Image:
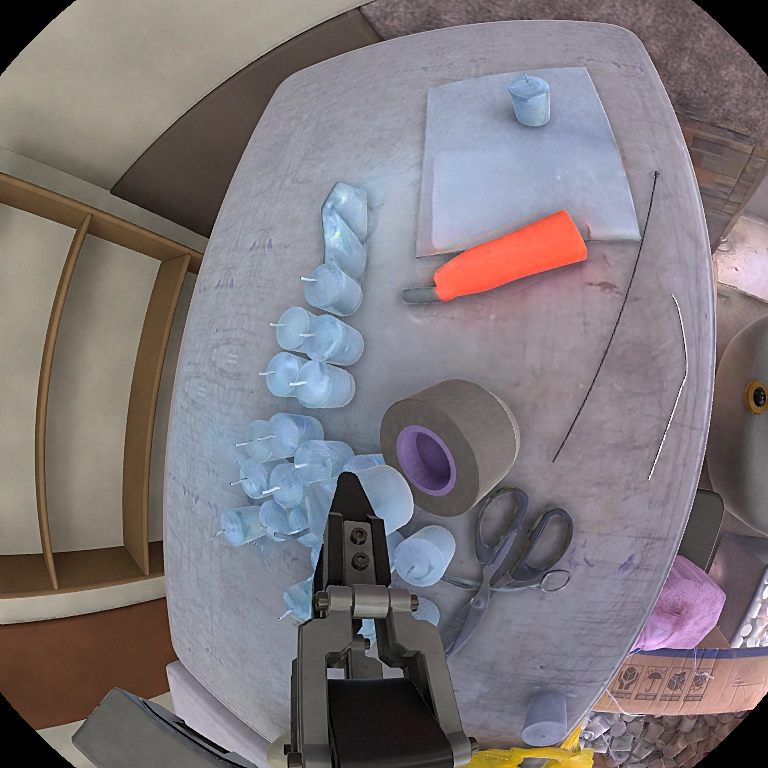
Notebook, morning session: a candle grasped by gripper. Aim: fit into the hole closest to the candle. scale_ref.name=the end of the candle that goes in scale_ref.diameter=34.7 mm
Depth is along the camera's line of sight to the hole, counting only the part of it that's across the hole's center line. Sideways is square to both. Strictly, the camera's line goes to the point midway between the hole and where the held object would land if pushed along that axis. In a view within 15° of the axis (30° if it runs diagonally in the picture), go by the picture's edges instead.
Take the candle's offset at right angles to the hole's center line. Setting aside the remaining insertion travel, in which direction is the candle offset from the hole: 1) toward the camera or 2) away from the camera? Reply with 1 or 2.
2
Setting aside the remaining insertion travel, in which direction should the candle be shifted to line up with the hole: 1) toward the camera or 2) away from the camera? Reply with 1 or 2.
1
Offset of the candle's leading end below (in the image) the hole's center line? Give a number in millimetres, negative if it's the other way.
5.3
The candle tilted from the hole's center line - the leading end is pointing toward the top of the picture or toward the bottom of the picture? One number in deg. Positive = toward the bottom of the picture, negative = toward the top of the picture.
8
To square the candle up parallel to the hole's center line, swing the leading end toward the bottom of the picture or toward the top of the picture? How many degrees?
up, 8 degrees
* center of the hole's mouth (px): [424, 461]
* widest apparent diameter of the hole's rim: 65 px
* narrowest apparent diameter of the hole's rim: 42 px
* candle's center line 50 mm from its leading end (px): [306, 529]
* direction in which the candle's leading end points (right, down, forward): [0.76, -0.13, 0.64]
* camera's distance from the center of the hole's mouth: 18.6 cm
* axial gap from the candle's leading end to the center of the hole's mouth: 24.4 mm
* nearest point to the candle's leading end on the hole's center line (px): [392, 482]
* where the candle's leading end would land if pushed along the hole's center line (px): [423, 473]
